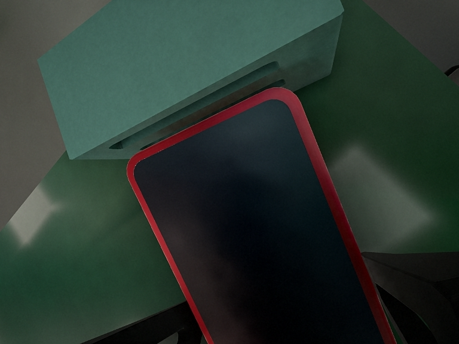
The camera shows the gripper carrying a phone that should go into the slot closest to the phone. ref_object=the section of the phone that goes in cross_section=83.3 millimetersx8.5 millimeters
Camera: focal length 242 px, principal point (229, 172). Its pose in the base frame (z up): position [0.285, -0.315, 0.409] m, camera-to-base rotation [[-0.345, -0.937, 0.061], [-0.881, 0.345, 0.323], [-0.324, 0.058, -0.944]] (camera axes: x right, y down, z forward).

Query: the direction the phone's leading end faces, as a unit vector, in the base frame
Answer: [0.99, 0.01, 0.17]
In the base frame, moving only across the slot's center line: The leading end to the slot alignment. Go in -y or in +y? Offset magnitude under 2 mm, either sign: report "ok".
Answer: +y
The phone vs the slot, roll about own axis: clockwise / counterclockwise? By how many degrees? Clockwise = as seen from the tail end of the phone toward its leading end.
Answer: 3° clockwise
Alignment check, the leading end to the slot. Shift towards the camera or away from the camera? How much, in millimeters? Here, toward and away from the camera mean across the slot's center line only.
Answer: 0 mm
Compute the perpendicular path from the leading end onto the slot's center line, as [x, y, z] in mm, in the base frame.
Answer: [0.0, 2.9, 0.9]
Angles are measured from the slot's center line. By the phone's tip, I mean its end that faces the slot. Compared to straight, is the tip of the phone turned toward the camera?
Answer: Yes
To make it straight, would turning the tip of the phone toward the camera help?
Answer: No
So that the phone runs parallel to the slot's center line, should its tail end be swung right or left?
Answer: left
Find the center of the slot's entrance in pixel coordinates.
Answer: (185, 112)
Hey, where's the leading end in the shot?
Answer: (197, 123)
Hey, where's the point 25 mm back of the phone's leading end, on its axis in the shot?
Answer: (220, 176)
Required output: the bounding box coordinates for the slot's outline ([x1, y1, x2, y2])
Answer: [109, 62, 277, 149]
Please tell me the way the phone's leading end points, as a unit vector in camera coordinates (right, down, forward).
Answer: [-0.40, -0.91, -0.09]
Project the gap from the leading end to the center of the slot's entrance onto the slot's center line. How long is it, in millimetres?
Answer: 7 mm
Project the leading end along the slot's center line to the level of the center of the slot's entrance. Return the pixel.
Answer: (191, 109)
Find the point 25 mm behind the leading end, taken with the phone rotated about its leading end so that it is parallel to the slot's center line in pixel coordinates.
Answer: (217, 178)
